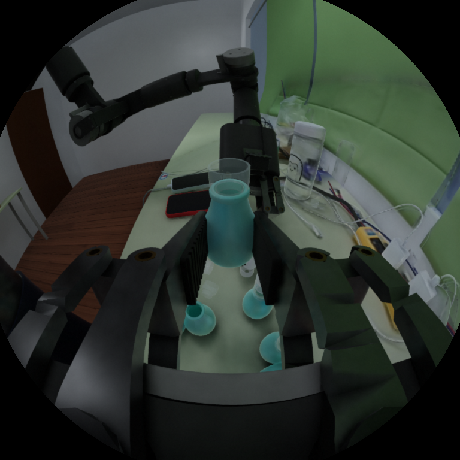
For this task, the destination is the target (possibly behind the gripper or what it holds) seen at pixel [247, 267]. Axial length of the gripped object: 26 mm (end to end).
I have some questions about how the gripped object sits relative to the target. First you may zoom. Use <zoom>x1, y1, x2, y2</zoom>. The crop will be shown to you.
<zoom>200, 220, 300, 320</zoom>
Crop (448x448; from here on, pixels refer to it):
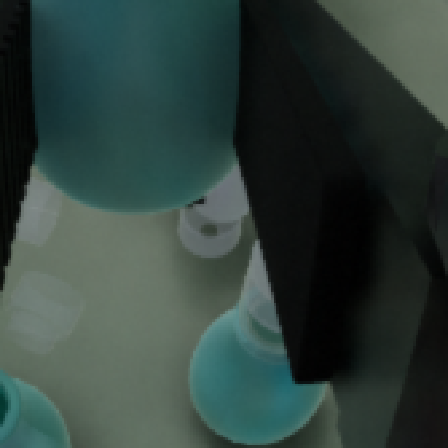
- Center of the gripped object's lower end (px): [221, 194]
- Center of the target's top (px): [211, 212]
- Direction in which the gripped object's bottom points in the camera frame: [-0.05, 0.69, 0.72]
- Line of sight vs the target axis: 33.4 degrees
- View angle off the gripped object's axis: 33.7 degrees
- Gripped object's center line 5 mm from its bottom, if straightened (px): [223, 184]
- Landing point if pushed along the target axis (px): [218, 213]
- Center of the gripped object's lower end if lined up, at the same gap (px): [214, 193]

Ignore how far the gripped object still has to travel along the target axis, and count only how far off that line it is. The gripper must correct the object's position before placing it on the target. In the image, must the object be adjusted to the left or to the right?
To the left

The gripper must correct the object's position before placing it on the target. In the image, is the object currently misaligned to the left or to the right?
To the right
